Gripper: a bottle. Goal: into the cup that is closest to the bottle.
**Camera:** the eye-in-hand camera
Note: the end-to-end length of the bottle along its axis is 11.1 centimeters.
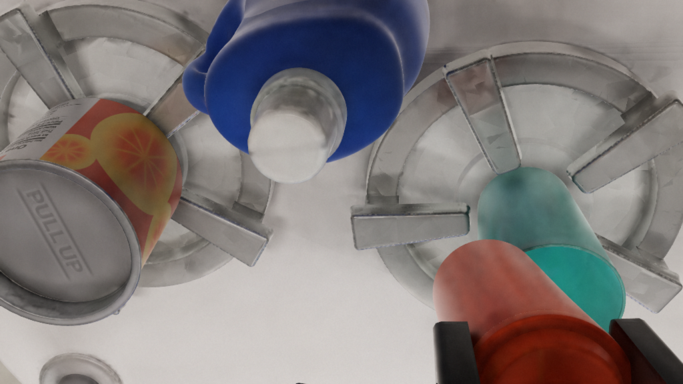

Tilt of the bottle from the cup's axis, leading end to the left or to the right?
left
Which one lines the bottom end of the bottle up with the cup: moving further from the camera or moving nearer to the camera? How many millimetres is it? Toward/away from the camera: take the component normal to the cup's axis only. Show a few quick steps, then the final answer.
Leading end at (487, 292), cup at (551, 305)
Gap along the axis ≈ 9.3 mm
Pushed straight in, it lands at (484, 276)
Its miss has a component of 40.3 px nearer to the camera
Scale that way ≈ 2.49 px/mm
Offset = 40.3 / 2.49 = 16.2 mm
Answer: 16.2 mm further
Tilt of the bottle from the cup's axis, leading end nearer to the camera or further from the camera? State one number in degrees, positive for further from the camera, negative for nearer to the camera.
20
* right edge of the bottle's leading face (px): (541, 280)
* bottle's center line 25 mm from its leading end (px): (500, 314)
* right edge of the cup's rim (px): (622, 292)
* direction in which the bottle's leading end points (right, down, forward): [0.05, -0.11, 0.99]
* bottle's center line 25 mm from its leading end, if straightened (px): (495, 344)
